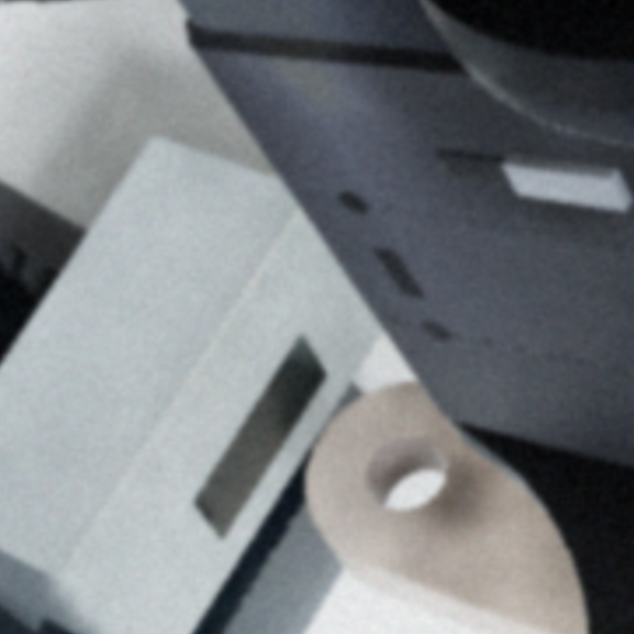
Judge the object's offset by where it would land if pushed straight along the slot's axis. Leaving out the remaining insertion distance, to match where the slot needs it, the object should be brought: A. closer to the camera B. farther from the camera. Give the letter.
B
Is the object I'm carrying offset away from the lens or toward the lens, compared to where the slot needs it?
It's offset toward the lens.
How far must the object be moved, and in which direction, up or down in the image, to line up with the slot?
1.3 mm down
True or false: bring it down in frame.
True
